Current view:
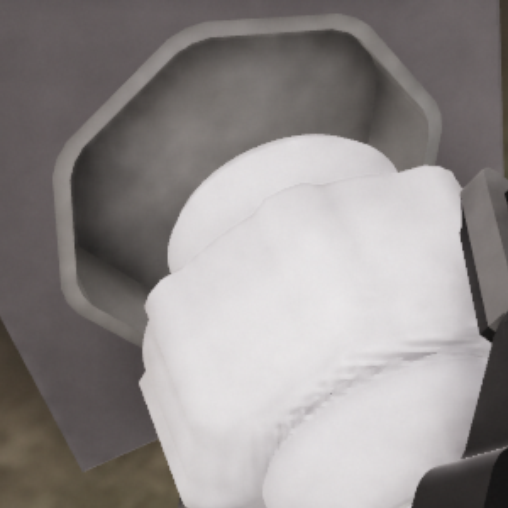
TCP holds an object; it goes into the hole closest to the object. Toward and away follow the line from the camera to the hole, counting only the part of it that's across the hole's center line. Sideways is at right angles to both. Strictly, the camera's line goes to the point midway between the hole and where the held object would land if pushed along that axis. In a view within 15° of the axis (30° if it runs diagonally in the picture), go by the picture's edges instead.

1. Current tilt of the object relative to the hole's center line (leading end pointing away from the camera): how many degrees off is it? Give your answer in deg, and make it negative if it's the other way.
-10

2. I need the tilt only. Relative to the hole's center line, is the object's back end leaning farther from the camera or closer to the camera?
Farther

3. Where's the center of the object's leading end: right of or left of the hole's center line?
Right

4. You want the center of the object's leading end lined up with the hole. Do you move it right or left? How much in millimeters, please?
Left, 2 mm

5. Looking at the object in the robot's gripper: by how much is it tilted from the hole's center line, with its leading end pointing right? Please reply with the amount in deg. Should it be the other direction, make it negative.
+7

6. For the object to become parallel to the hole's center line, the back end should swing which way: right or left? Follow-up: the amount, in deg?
Right, 7°

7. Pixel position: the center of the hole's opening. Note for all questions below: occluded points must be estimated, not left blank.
(261, 204)

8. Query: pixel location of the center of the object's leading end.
(283, 218)

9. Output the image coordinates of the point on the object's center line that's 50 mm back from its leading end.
(398, 451)

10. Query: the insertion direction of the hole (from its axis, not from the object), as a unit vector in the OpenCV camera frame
[-0.49, -0.62, 0.61]

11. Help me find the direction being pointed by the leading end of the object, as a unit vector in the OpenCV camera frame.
[-0.43, -0.77, 0.47]

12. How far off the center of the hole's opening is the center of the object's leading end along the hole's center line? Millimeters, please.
6 mm

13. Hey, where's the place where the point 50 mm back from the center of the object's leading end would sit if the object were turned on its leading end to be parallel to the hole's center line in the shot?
(415, 405)

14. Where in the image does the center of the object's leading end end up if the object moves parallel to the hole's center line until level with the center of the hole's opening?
(270, 199)

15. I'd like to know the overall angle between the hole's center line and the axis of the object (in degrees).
12°
